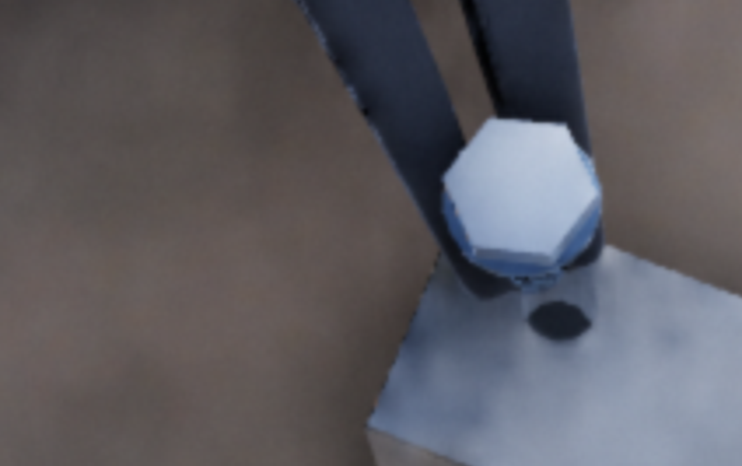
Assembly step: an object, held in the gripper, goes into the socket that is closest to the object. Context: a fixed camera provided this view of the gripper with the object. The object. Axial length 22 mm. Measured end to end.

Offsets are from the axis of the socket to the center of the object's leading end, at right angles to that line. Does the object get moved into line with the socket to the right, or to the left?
right

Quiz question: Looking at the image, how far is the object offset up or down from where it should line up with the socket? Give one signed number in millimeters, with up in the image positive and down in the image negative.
+1.0 mm

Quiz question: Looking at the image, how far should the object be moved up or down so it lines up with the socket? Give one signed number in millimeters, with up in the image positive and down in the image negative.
-1.0 mm

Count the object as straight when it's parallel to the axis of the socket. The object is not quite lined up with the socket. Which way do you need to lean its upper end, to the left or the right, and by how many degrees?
To the right, 3°
